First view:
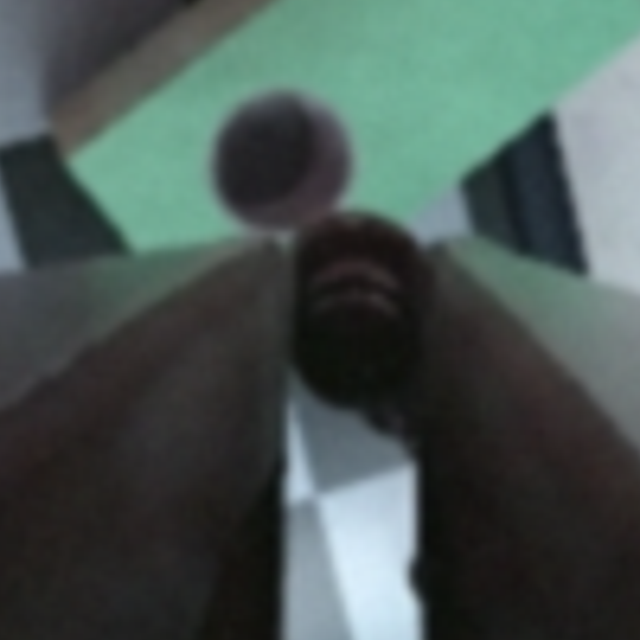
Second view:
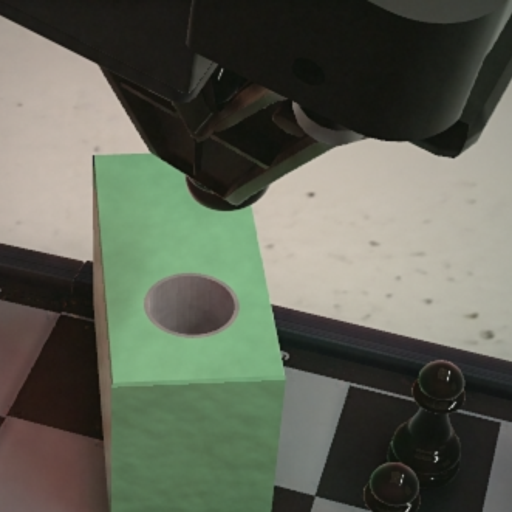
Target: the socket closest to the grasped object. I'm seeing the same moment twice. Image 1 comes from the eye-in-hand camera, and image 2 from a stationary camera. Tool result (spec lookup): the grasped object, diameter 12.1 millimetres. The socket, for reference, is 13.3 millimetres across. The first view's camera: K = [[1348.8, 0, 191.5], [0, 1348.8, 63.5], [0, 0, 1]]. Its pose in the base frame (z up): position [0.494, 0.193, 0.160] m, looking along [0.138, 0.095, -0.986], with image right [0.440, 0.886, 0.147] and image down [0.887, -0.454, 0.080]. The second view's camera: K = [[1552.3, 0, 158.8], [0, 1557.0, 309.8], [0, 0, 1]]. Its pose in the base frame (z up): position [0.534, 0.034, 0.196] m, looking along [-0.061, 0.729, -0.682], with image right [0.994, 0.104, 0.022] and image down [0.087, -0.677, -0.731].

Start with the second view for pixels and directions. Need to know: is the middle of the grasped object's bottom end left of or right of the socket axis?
right

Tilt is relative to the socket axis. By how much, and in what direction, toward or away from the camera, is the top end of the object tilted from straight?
12.2° toward the camera

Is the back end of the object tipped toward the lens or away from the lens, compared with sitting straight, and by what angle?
Toward the lens, 12.2°

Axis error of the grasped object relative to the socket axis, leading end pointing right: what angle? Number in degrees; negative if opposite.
+9.4

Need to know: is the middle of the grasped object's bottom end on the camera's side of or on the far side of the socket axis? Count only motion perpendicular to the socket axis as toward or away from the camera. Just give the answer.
camera's side

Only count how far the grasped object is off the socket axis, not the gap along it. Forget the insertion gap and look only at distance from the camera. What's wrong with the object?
Too close to the camera.
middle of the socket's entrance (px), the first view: [282, 164]
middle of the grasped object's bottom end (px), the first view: [353, 288]
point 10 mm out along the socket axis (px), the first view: [306, 182]
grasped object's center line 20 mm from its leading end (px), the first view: [354, 353]
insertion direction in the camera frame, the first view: [-0.15, -0.08, 0.99]
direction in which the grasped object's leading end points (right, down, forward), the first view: [0.12, -0.04, 0.99]
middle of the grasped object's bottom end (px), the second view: [229, 179]
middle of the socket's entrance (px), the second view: [191, 304]
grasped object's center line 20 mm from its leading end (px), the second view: [211, 80]
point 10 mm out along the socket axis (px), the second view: [194, 255]
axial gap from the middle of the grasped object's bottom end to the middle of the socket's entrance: 26.9 mm
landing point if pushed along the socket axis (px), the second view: [220, 319]
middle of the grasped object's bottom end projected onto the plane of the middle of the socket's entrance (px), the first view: [279, 219]
